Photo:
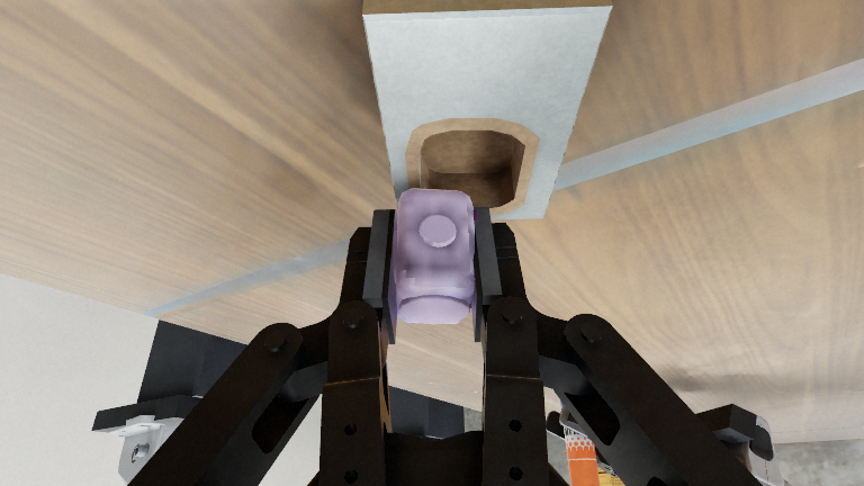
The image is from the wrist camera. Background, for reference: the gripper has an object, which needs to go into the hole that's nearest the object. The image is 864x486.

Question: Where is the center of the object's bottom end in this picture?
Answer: (433, 213)

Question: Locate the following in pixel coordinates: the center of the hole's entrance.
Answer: (469, 173)

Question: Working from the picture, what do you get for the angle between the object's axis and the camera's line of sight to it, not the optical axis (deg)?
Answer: 57°

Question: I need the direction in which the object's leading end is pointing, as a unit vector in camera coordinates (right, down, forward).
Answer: [-0.01, -0.87, 0.50]

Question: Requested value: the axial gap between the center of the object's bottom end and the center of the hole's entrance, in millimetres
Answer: 4.0 mm

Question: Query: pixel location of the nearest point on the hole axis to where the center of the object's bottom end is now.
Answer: (470, 185)

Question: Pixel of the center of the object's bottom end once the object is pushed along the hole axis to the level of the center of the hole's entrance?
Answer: (432, 202)

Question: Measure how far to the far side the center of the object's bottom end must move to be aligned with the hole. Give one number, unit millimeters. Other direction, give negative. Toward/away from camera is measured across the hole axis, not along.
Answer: -15.2

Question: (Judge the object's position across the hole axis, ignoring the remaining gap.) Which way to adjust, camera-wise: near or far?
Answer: Near.

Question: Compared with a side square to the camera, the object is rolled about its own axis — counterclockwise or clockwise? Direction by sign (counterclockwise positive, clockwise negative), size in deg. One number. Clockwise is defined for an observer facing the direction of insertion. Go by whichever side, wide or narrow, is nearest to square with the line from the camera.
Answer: -4

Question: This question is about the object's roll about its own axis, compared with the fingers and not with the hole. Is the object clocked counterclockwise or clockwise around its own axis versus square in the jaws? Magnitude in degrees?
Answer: Clockwise, 6°

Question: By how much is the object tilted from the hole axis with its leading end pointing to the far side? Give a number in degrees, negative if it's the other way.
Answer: 2

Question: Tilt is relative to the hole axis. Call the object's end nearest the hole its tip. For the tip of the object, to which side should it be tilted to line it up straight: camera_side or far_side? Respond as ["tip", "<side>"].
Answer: ["tip", "camera_side"]

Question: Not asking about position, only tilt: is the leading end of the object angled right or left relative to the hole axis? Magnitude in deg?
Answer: 0°

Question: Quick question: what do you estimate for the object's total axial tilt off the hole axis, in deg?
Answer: 2°
